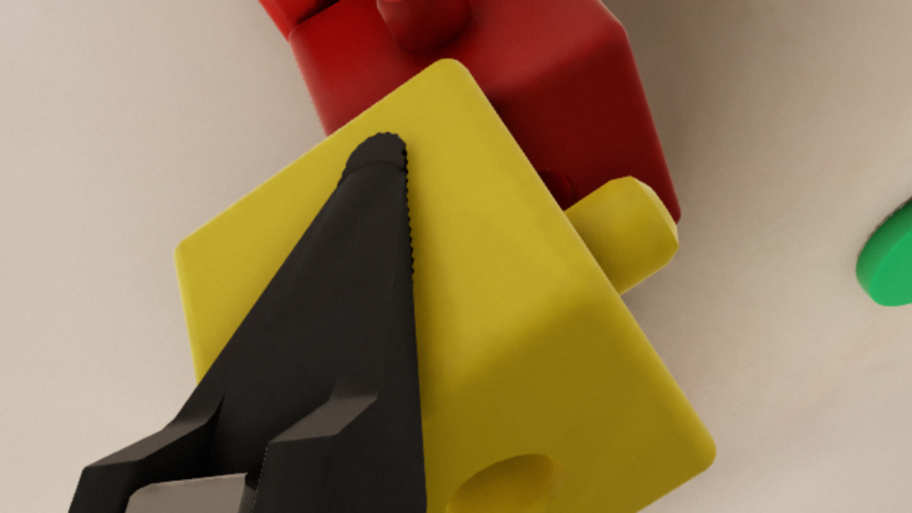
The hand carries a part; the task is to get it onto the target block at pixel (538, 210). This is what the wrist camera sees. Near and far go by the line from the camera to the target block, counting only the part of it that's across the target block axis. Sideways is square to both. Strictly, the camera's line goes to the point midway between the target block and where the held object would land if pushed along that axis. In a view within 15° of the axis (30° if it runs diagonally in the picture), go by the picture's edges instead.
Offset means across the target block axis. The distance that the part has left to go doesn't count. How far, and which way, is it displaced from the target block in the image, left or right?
16.5 mm left
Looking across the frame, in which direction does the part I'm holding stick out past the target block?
To the left.
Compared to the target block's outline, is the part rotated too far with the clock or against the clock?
against
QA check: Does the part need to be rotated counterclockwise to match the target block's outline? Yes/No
No
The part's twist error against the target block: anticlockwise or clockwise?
The twist error is anticlockwise.
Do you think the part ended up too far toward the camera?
Yes
